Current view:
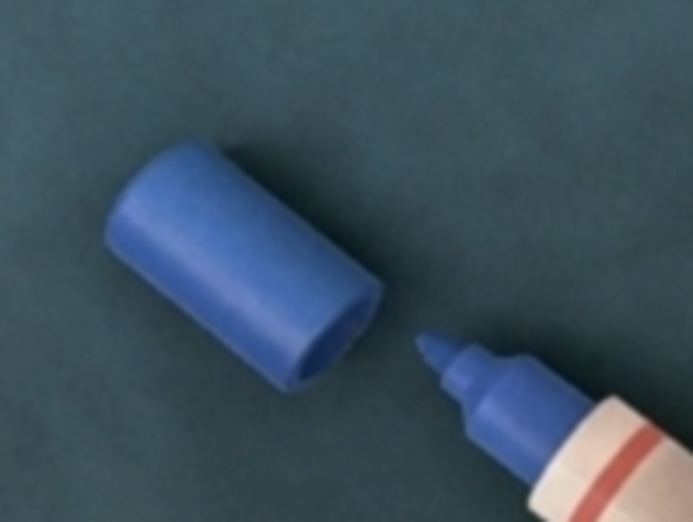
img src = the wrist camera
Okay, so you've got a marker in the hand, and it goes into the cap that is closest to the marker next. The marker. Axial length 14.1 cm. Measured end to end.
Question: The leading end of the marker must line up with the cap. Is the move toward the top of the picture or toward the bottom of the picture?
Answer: down
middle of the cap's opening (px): (336, 339)
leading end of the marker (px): (419, 334)
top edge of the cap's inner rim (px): (371, 298)
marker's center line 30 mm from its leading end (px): (598, 471)
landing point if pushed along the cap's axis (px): (370, 295)
